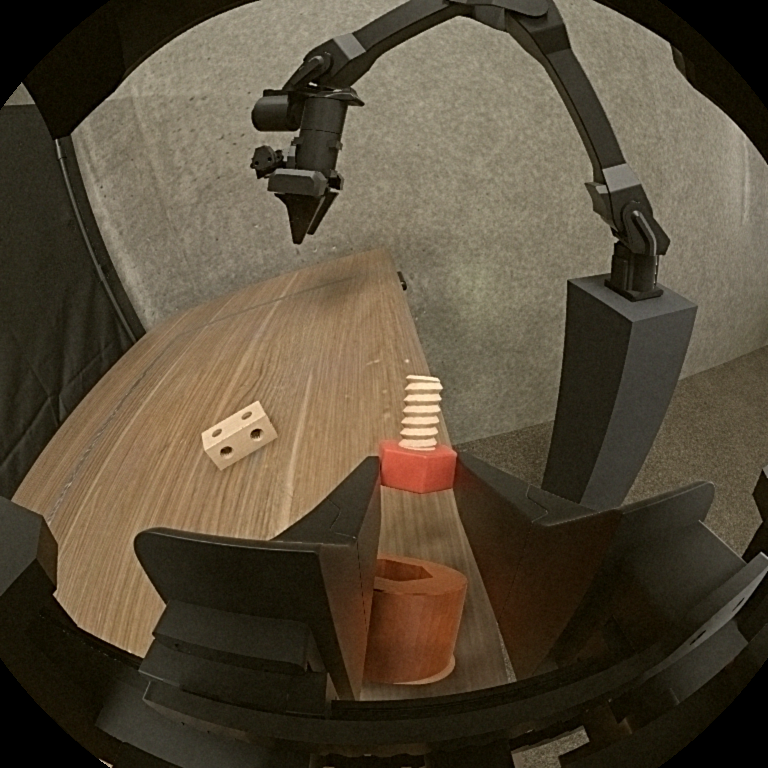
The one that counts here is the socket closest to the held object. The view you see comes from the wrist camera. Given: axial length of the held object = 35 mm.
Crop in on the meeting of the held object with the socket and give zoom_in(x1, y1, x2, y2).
zoom_in(210, 340, 580, 710)
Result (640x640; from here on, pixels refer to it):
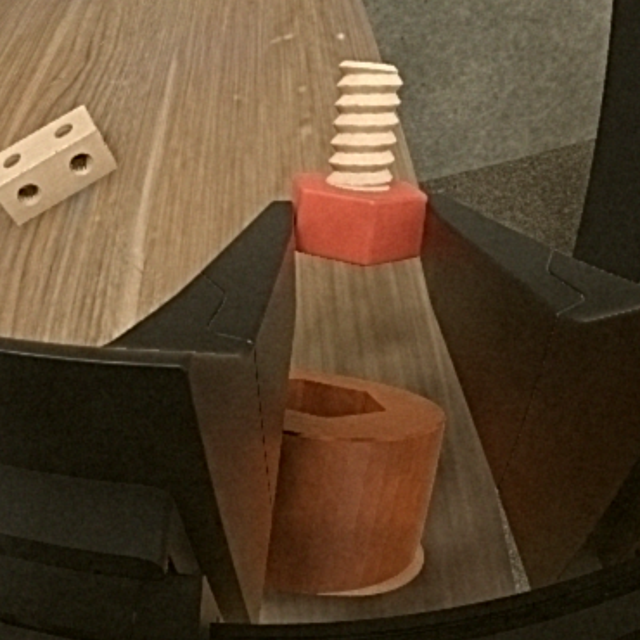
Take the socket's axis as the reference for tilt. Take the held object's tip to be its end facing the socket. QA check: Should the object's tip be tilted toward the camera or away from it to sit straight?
The tip should be tilted 18° toward the camera.
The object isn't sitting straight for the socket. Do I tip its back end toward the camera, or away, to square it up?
Away
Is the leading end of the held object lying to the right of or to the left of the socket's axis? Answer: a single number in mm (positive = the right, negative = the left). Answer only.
+3.1
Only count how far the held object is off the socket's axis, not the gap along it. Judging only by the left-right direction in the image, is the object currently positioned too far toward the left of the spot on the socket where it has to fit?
No
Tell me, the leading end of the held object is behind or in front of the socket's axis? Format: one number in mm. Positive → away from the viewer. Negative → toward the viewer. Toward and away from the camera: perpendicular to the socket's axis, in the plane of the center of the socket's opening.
-10.9
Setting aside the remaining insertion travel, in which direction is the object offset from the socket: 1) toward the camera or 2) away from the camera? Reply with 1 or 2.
1
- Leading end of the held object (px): [351, 245]
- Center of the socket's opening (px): [312, 395]
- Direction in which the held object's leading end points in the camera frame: [-0.10, 0.99, -0.01]
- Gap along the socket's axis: 33.7 mm
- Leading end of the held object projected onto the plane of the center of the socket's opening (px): [325, 410]
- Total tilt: 18 deg
